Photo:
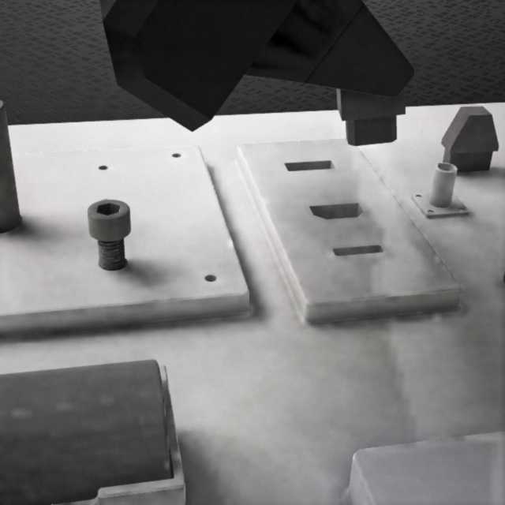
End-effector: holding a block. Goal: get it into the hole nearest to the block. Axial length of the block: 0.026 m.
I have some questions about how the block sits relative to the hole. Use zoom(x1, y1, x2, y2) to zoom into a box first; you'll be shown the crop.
zoom(240, 50, 460, 270)
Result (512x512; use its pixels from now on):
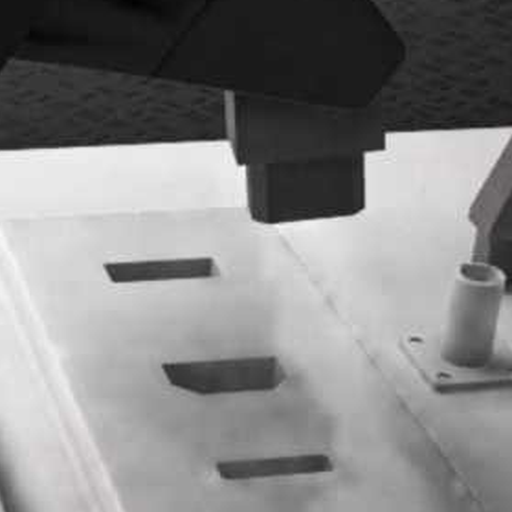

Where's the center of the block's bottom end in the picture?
[306, 209]

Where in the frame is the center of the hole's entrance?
[227, 375]

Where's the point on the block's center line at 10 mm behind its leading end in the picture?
[304, 144]

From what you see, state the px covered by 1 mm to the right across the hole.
6.5

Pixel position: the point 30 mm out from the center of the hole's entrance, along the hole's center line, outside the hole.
[245, 193]

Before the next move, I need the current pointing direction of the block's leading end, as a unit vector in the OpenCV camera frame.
[0.10, 0.85, 0.51]

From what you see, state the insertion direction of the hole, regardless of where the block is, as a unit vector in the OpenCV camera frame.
[-0.03, 0.85, 0.52]

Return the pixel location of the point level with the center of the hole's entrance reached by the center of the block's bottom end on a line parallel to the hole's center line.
[287, 377]

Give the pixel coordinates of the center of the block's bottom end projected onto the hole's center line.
[244, 207]

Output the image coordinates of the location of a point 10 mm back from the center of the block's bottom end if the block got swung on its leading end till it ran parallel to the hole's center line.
[314, 144]

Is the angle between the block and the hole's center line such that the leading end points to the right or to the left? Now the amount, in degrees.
8° right

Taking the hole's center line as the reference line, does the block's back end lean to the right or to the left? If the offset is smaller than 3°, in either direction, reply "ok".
left
